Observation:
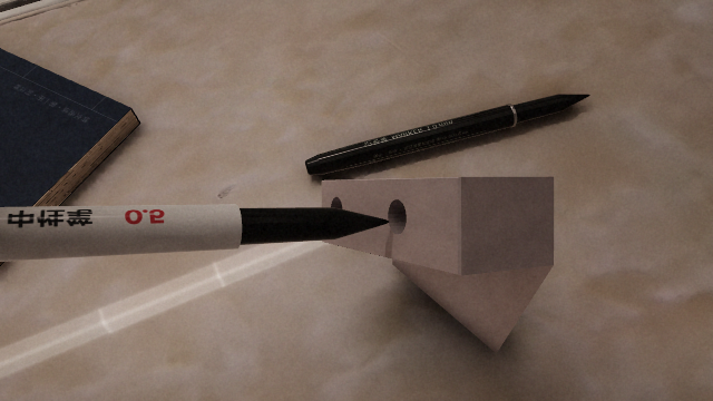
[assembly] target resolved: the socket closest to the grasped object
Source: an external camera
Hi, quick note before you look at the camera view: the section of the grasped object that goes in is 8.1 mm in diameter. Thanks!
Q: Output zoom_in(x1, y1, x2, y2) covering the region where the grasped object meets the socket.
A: zoom_in(280, 120, 460, 300)
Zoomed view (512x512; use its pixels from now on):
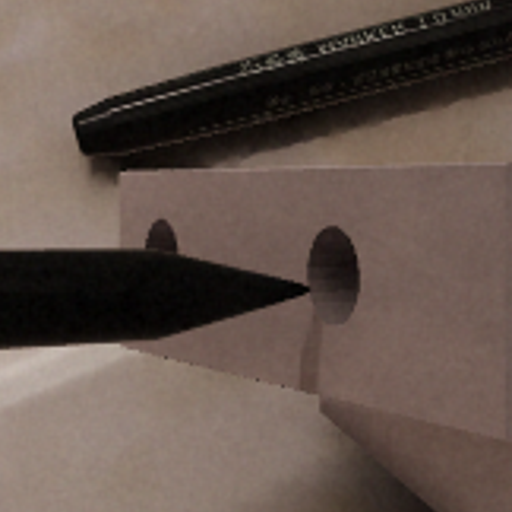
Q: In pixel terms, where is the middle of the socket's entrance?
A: (332, 276)
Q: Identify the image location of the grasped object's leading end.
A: (310, 289)
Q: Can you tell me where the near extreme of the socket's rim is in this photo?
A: (359, 274)
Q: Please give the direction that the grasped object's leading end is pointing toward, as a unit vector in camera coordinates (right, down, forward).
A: [0.89, -0.01, 0.46]
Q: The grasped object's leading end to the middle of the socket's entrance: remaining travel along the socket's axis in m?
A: 0.0007 m
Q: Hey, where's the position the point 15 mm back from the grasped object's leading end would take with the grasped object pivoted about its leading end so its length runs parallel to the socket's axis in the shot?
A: (162, 296)
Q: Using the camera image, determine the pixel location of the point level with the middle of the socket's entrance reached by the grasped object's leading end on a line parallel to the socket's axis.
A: (317, 289)
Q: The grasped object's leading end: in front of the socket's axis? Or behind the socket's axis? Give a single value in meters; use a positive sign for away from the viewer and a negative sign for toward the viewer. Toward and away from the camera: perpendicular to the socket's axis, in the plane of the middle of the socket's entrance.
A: 0.0028
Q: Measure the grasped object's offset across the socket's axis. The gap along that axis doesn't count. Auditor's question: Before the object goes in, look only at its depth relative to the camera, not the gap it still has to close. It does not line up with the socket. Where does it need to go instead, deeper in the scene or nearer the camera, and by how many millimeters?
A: Nearer the camera, 2.8 mm
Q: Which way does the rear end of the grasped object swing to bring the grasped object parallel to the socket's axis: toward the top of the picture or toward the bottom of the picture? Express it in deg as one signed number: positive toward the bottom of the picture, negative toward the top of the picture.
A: 1
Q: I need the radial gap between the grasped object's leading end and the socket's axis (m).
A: 0.0030
